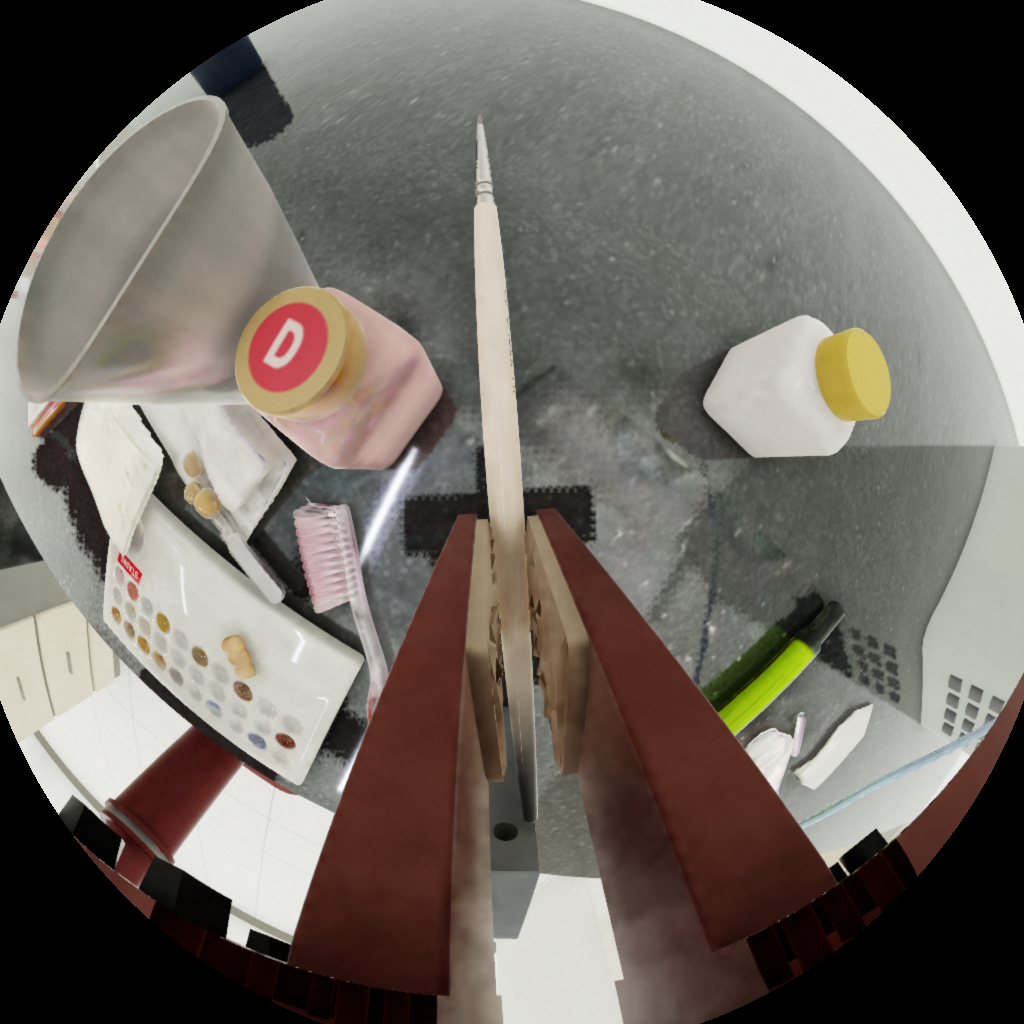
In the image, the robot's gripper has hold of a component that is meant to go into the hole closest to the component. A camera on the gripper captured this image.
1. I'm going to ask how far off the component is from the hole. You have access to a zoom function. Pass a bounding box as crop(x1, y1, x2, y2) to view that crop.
crop(470, 750, 580, 860)
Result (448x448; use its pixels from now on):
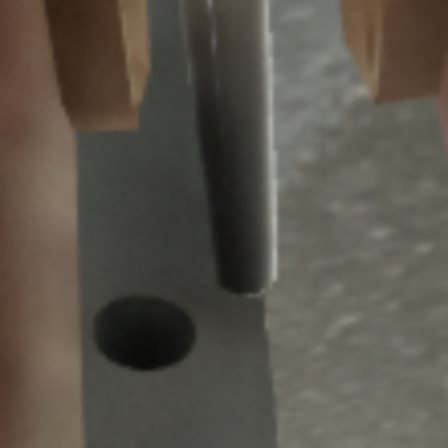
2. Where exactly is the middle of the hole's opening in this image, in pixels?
(143, 332)
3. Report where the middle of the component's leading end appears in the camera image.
(247, 284)
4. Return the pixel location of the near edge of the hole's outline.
(135, 369)
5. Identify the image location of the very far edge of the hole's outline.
(151, 296)
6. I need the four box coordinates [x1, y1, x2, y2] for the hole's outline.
[91, 295, 195, 370]
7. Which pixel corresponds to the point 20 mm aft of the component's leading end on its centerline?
(231, 98)
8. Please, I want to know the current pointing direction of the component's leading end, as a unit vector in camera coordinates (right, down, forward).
[0.07, 0.99, 0.10]
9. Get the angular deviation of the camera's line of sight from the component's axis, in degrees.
37°
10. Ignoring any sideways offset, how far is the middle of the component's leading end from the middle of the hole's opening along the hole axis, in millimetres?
2 mm
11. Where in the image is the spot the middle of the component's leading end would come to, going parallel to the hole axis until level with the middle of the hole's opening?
(243, 303)
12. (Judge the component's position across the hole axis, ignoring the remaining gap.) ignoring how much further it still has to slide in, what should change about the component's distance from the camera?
make it closer
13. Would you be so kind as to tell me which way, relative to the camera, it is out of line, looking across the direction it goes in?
Away from the camera
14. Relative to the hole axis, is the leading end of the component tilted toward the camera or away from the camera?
away
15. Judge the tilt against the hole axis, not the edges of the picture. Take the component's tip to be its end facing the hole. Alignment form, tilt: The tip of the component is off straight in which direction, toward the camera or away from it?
The tip is off straight by 2° away from the camera.
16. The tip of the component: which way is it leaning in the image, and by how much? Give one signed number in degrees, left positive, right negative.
-9°
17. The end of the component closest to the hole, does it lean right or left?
It leans right.
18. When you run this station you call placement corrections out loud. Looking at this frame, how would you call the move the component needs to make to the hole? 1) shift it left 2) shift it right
1
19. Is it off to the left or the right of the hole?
right
